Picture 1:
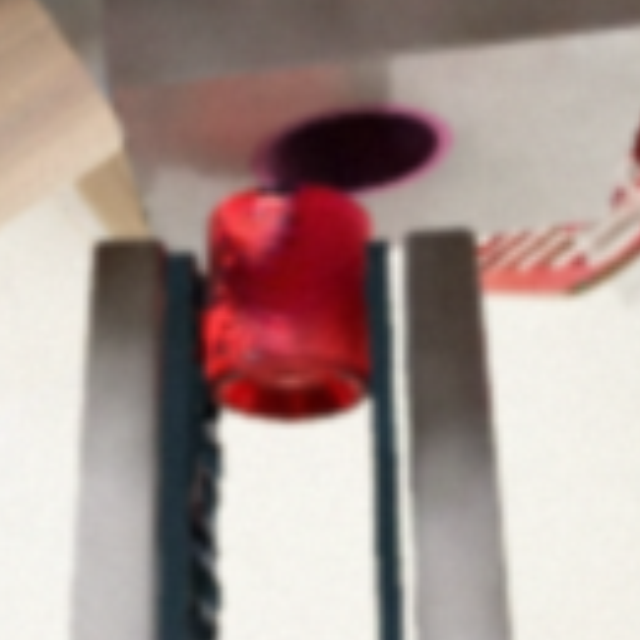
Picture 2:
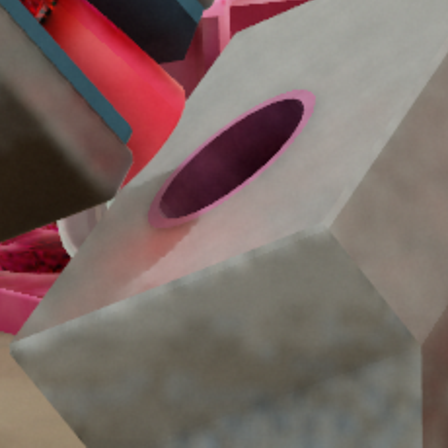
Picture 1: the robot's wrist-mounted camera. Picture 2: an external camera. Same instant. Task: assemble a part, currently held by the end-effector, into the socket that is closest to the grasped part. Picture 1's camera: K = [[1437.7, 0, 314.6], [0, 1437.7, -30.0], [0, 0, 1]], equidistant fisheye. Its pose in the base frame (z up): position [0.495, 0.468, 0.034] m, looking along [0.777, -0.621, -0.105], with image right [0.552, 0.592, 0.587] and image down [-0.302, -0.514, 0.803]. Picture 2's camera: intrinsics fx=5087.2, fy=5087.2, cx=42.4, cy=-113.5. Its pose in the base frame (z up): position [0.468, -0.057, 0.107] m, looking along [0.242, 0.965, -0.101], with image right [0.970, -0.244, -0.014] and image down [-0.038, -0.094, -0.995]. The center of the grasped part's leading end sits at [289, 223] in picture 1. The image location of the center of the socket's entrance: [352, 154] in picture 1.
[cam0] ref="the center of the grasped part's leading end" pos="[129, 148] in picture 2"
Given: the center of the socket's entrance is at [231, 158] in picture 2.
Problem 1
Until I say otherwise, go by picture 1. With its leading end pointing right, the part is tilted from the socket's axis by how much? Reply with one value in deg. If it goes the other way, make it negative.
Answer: 6
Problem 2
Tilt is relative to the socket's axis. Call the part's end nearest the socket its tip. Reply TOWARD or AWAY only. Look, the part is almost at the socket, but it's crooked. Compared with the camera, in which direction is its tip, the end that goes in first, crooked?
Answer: AWAY
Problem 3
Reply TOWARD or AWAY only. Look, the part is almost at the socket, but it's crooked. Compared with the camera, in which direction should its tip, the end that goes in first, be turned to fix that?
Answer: TOWARD
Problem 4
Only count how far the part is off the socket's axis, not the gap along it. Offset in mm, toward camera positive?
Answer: 3.0 mm
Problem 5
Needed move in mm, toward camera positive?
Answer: -3.0 mm
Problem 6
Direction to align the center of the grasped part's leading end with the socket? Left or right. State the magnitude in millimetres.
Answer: Right, 6.4 mm
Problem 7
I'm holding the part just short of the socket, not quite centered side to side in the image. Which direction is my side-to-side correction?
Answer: Rightward.
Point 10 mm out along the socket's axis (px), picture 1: [367, 253]
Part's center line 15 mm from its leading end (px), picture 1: [290, 380]
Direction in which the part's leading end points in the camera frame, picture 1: [-0.01, -0.78, 0.63]
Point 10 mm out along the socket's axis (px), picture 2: [164, 74]
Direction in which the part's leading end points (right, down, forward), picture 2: [0.70, 0.67, 0.25]
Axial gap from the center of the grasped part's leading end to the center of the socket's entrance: 7.4 mm
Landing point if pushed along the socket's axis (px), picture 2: [179, 210]
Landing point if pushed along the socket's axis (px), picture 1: [280, 149]
